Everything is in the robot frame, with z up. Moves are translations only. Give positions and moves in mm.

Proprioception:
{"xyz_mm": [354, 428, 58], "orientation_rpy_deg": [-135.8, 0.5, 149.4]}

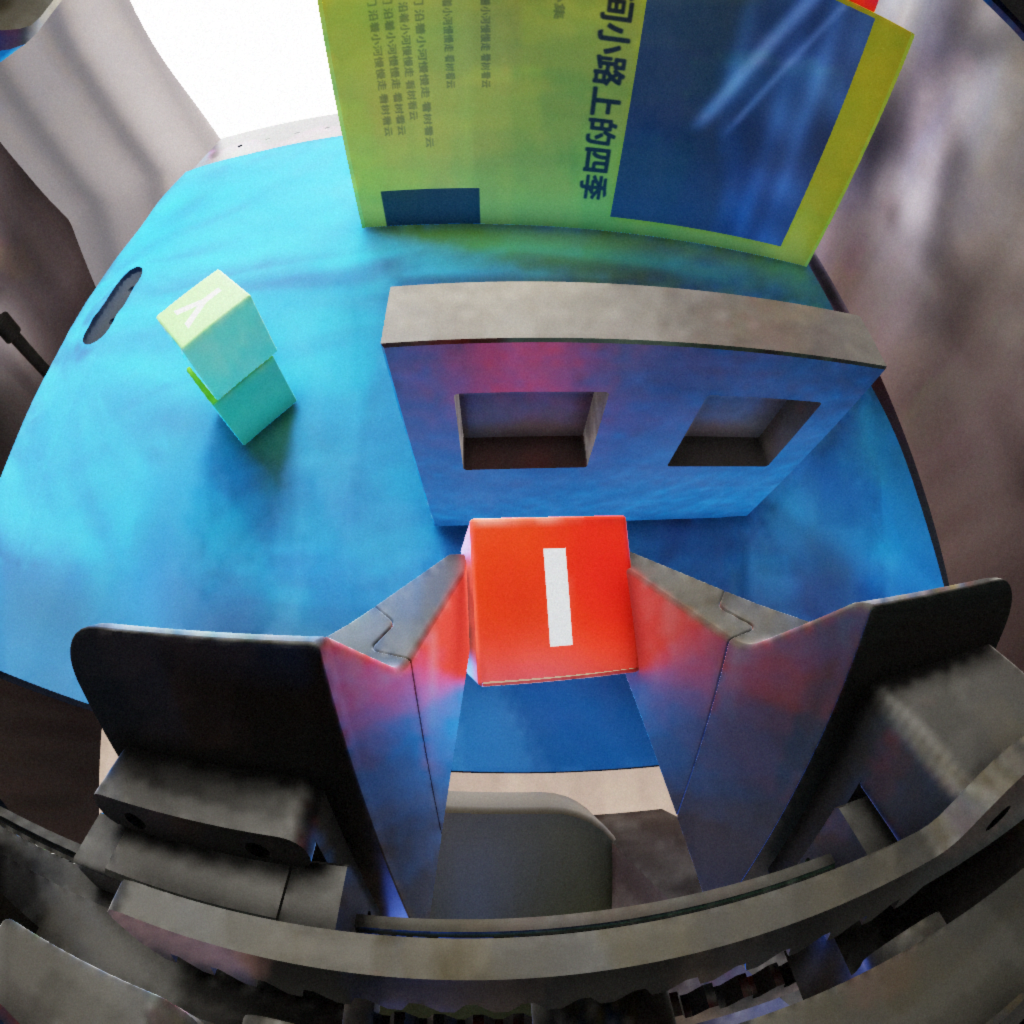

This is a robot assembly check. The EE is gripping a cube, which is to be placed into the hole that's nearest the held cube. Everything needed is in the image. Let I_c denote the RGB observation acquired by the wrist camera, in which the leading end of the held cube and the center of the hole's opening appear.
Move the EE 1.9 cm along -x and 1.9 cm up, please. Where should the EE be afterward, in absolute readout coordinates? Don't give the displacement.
[335, 428, 77]
